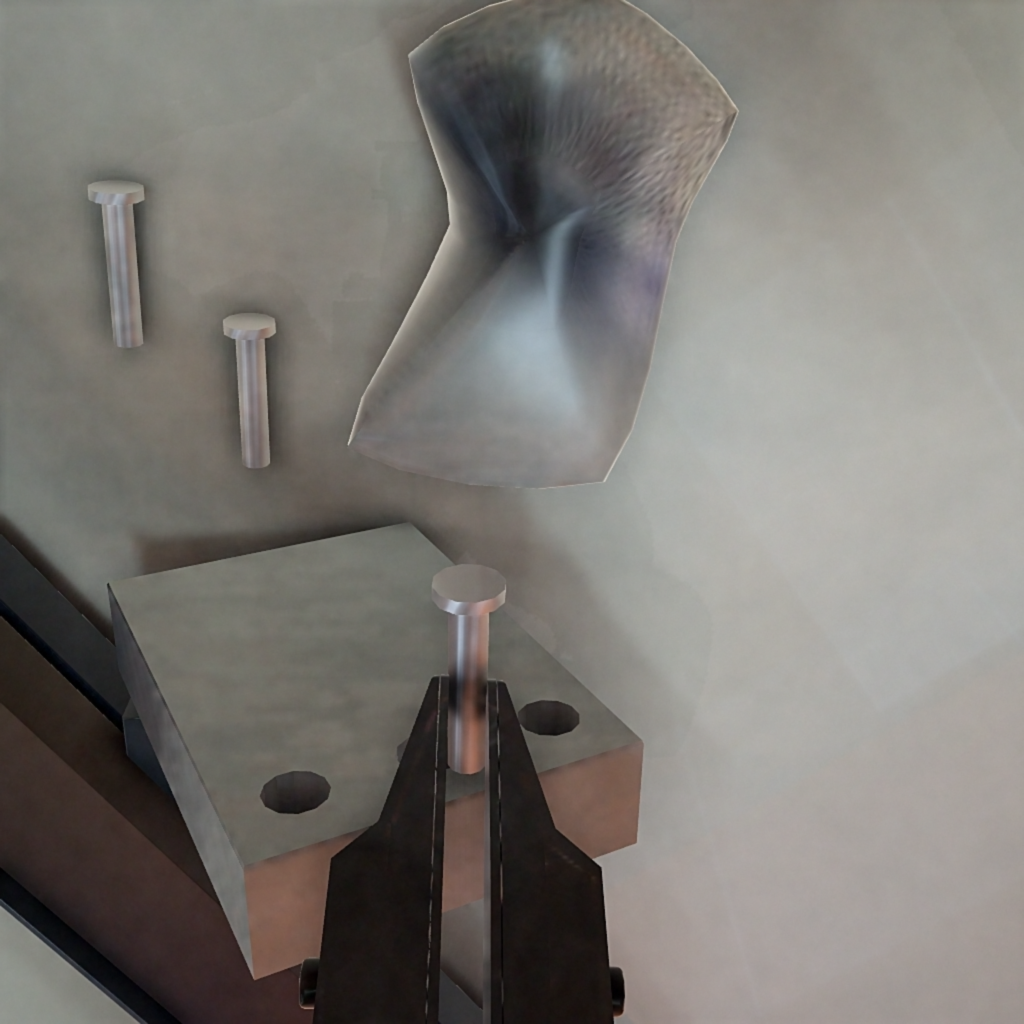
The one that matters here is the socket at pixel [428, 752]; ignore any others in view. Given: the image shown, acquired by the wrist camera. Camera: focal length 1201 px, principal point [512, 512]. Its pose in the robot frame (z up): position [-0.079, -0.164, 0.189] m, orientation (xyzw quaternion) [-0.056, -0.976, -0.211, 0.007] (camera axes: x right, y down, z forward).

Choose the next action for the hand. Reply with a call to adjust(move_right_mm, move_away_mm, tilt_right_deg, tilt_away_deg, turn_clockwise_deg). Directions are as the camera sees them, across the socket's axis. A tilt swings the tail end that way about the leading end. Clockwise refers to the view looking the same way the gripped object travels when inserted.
adjust(-5.6, 5.7, -1, 4, 0)

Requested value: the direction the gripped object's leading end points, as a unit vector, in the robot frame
[0.13, 0.99, -0.06]

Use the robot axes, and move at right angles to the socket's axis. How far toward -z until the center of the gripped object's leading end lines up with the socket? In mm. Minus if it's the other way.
+5.6

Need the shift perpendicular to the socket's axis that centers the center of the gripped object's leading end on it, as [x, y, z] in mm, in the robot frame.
[5.6, -0.7, -5.6]

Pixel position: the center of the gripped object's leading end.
[466, 761]

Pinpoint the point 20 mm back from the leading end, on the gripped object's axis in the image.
[468, 645]

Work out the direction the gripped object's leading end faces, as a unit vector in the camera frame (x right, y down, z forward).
[-0.03, 0.88, 0.47]

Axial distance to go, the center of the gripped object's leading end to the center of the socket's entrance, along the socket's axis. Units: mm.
2.4 mm

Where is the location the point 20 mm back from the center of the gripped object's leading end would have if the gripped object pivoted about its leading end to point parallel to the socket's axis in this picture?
[466, 640]

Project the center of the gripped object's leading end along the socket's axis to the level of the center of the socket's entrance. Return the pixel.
[466, 775]

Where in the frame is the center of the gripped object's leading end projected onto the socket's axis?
[428, 739]
